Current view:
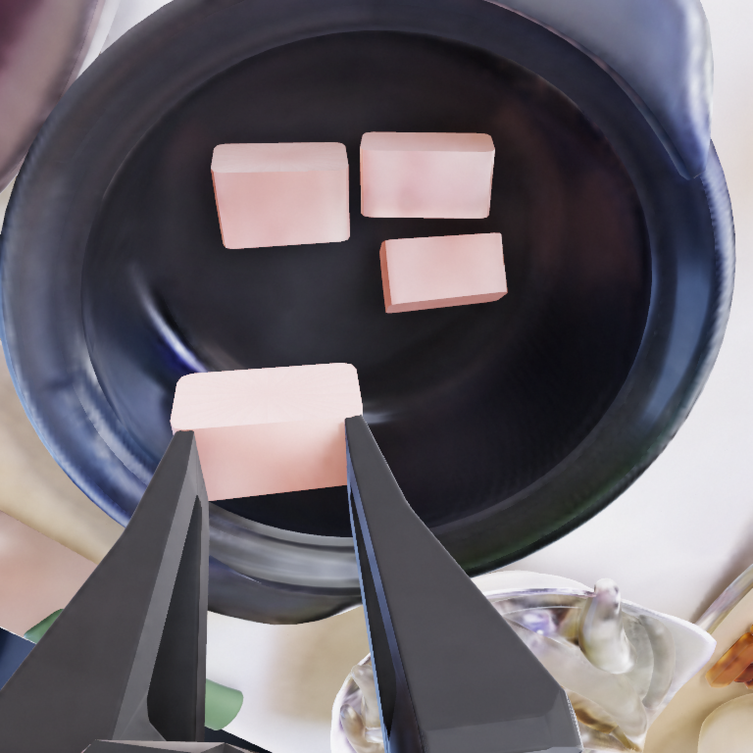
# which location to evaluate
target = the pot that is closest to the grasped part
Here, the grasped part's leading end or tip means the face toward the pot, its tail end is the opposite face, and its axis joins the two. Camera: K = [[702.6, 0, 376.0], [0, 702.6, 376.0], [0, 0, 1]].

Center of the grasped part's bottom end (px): (272, 403)
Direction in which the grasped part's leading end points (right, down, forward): [-0.12, -0.59, 0.80]
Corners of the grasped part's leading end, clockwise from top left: (180, 374), (352, 359), (355, 429), (197, 444)
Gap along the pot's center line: 19.0 mm
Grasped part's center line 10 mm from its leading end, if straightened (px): (271, 431)
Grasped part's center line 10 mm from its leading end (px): (272, 431)
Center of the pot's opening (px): (373, 361)

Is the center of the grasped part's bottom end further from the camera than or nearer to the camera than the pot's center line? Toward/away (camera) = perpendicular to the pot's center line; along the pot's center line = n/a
Nearer

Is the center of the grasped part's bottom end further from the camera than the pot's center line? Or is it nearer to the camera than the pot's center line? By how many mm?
3.5 mm nearer
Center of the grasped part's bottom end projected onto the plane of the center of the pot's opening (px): (273, 357)

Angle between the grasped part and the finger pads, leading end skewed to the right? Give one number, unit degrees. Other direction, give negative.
0
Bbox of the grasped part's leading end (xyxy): [180, 359, 355, 444]

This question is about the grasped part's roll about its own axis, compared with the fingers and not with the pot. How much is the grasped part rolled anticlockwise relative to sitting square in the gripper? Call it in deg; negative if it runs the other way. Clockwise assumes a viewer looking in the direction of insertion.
+1

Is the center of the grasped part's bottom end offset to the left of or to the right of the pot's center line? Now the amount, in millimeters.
25.3 mm left

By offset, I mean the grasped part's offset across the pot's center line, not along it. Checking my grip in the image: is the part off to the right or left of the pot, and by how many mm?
Left, 25.3 mm

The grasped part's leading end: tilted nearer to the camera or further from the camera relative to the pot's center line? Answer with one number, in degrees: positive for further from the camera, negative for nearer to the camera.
-1
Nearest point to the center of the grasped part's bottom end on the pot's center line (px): (381, 406)

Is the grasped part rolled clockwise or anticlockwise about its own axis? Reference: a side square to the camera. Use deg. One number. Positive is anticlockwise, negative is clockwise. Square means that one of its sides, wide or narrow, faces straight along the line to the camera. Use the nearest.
+6
